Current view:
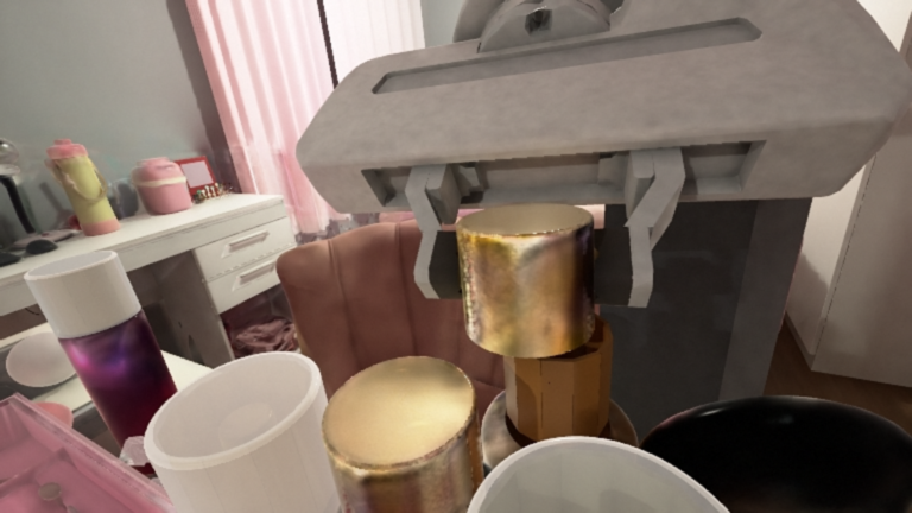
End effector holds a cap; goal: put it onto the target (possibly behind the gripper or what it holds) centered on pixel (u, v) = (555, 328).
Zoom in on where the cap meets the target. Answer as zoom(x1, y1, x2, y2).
zoom(410, 220, 680, 490)
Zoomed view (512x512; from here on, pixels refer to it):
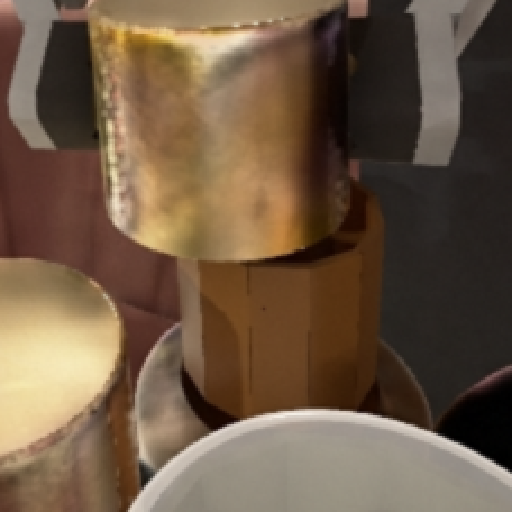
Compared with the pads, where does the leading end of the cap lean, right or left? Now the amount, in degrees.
0°
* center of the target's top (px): (275, 205)
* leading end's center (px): (223, 194)
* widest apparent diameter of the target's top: 211 px
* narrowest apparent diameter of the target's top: 111 px
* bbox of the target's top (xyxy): [174, 157, 384, 268]
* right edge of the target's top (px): (384, 208)
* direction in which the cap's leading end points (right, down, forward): [0.10, 0.94, 0.32]
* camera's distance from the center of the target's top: 12.8 cm
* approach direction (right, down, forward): [0.09, 0.93, 0.37]
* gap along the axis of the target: 2.7 mm
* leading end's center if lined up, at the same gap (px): (275, 191)
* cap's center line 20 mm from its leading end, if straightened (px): (220, 85)
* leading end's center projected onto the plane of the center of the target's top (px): (224, 208)
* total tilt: 3°
